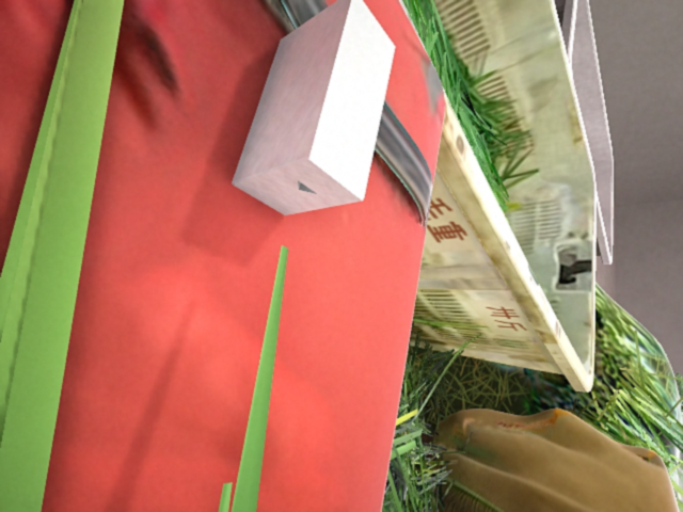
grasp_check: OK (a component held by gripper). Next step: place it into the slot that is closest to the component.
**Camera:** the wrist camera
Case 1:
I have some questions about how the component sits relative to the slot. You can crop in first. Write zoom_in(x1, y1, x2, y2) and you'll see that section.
zoom_in(120, 90, 430, 400)
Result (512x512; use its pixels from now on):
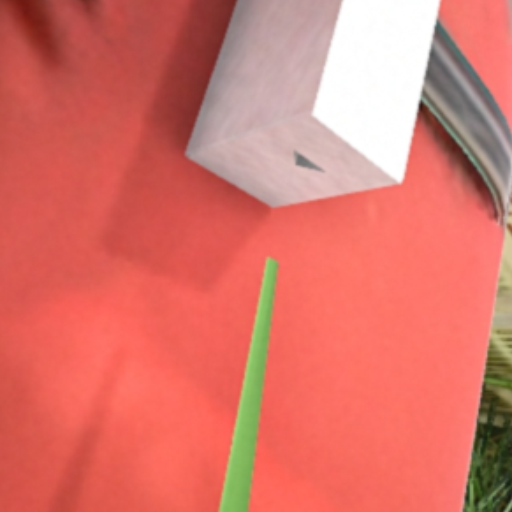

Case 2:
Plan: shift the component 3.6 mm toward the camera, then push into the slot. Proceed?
No. That move goes the wrong way. Tilt the component's back end 5° left and 6° away from the camera, pivoting on its leading end. Shift the component 3.6 mm away from the camera. Then slide it straight in.
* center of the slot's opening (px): [302, 163]
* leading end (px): [271, 259]
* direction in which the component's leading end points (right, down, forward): [0.09, -0.92, 0.38]
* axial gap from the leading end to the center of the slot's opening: 15.8 mm
